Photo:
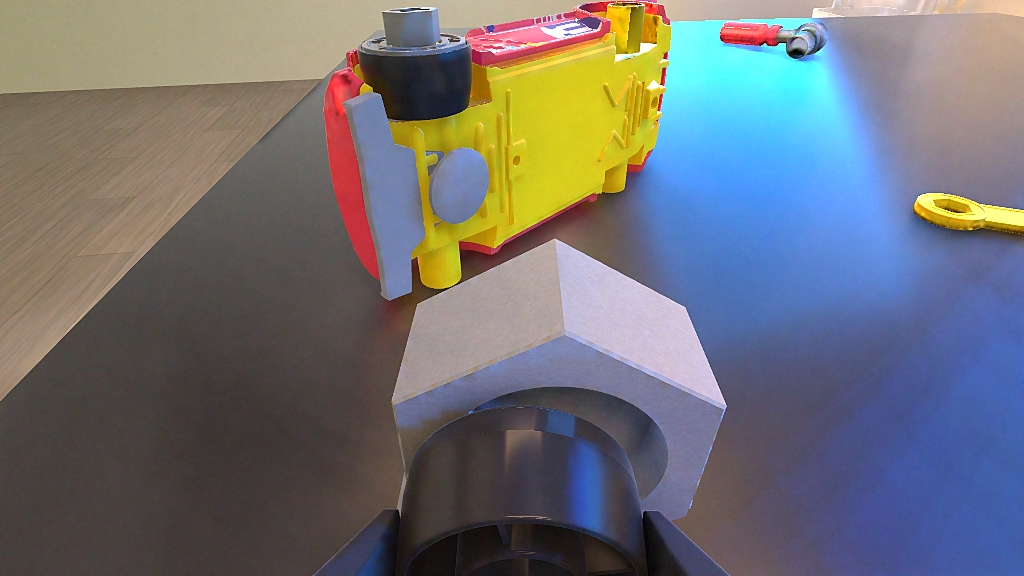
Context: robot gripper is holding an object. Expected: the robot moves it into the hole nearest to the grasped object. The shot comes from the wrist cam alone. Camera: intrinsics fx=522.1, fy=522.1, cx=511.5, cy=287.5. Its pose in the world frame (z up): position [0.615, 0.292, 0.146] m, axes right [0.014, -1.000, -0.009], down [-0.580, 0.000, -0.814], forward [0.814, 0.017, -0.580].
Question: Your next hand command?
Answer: Swing the object's tail end 3° to the far side, pivoting on its leading end. Move the object 7 mm right. Then guide it straight in.

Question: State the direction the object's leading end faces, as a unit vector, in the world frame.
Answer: [1.00, 0.00, -0.06]

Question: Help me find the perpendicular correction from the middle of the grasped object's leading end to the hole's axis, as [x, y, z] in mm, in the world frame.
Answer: [0.0, -7.2, 0.2]
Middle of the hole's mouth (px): (553, 465)
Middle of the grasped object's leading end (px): (520, 483)
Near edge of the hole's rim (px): (553, 386)
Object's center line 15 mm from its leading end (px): (520, 551)
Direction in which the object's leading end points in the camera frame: [0.01, -0.53, 0.85]
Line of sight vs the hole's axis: 54°
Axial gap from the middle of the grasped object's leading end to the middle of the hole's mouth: 4 mm
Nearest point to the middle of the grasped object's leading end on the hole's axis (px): (554, 482)
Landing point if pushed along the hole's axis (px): (520, 466)
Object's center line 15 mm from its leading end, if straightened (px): (520, 554)
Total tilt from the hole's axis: 3°
